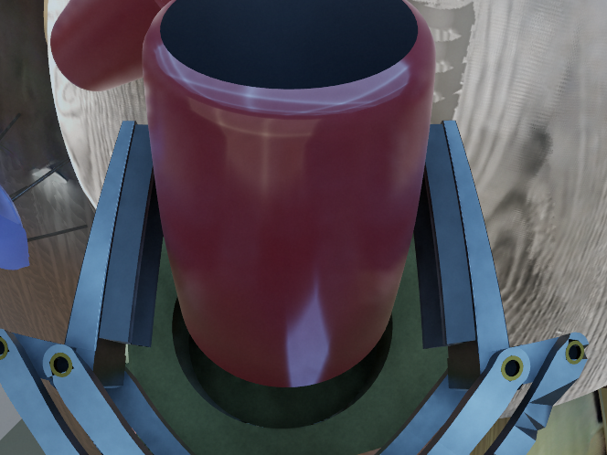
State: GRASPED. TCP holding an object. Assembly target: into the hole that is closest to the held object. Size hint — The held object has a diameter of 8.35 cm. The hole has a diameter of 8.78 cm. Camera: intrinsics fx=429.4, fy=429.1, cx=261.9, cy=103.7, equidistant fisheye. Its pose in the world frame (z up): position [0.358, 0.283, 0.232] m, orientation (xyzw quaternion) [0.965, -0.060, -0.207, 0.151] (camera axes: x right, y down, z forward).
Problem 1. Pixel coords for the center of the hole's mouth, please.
(282, 320)
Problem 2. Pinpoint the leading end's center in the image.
(286, 284)
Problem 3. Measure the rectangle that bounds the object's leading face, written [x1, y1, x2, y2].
[179, 201, 393, 387]
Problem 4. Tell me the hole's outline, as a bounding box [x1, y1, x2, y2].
[172, 224, 392, 428]
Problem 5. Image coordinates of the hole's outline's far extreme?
(280, 224)
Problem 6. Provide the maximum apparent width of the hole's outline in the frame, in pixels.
221 px
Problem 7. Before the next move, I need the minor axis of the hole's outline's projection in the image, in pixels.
203 px
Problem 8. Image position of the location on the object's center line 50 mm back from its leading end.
(288, 207)
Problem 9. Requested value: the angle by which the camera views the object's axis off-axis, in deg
27°
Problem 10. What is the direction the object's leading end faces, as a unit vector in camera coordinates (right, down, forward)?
[0.04, 0.78, 0.63]
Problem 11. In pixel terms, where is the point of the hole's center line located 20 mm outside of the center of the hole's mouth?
(281, 306)
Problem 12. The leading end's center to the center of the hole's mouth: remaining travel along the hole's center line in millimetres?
Hard to tell when looking along the axis: about 4 to 23 mm. A look from the side would settle it.
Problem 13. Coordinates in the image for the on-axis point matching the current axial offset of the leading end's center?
(281, 314)
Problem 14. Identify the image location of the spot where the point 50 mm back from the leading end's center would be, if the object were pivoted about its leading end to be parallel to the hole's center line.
(286, 226)
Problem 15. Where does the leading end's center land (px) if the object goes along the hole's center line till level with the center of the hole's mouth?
(286, 291)
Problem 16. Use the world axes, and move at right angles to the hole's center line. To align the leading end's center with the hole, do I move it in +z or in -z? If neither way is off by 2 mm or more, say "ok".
+z
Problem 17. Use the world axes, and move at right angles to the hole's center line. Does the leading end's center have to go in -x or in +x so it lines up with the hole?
+x
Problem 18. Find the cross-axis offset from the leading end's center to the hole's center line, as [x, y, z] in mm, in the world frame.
[1.1, -6.0, 11.0]
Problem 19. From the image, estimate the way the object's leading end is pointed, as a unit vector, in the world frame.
[-0.27, -0.91, -0.31]
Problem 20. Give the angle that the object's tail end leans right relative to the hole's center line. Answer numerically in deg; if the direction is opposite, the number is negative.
1
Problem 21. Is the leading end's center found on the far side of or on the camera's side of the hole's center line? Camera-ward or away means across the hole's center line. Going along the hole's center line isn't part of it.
Far side
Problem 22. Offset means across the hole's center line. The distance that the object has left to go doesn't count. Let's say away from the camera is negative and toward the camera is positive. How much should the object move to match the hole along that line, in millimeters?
+12 mm
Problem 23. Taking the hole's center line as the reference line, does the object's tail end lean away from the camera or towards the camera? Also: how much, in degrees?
Away, 8°
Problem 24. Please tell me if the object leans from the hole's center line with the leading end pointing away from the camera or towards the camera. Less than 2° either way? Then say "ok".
Towards
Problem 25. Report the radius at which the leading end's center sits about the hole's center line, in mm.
13 mm
